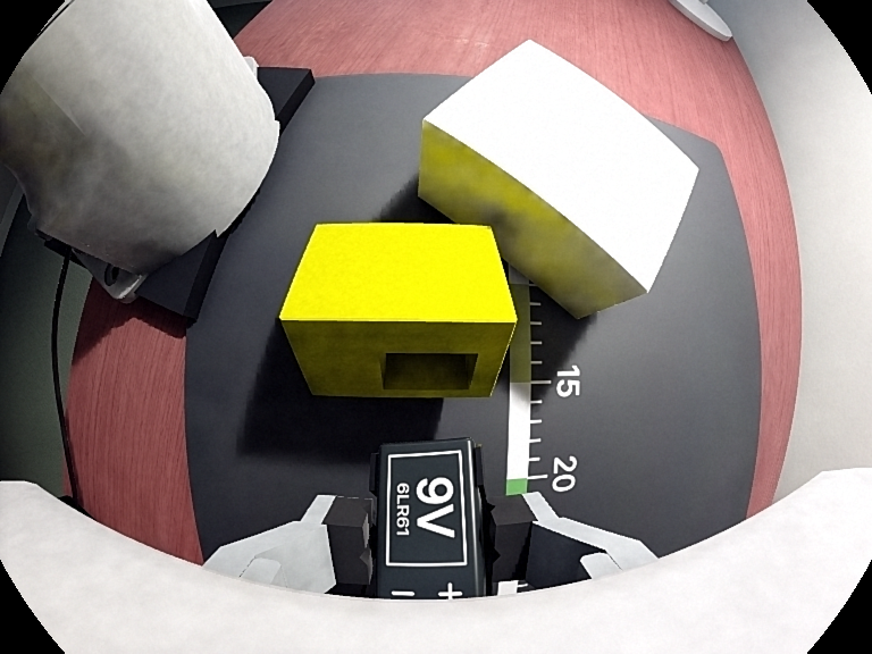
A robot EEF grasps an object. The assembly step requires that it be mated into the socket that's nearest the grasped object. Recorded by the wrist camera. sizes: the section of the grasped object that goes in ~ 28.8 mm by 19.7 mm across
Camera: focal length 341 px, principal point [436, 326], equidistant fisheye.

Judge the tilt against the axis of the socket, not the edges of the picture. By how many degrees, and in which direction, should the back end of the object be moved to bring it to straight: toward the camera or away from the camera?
3°, toward the camera

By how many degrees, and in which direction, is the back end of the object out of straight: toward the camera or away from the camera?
3°, away from the camera

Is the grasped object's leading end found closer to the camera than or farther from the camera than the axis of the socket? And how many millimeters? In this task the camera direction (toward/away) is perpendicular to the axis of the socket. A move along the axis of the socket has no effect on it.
Closer, 0.1 mm

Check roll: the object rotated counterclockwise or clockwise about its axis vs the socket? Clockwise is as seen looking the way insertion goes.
Counterclockwise

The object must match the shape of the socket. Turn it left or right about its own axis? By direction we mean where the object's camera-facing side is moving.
Right

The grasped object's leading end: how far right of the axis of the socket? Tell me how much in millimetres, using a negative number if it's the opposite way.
0.5

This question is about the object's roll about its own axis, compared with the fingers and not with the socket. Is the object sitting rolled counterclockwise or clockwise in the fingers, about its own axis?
Counterclockwise
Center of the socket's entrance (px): [427, 373]
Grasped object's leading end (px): [431, 447]
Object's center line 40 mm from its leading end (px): [434, 587]
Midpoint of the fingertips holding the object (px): [428, 518]
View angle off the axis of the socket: 56°
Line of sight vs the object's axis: 71°
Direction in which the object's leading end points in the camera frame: [-0.02, -0.78, 0.63]
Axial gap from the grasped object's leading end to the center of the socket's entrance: 26.0 mm
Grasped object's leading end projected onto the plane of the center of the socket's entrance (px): [429, 372]
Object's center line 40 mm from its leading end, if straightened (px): [436, 587]
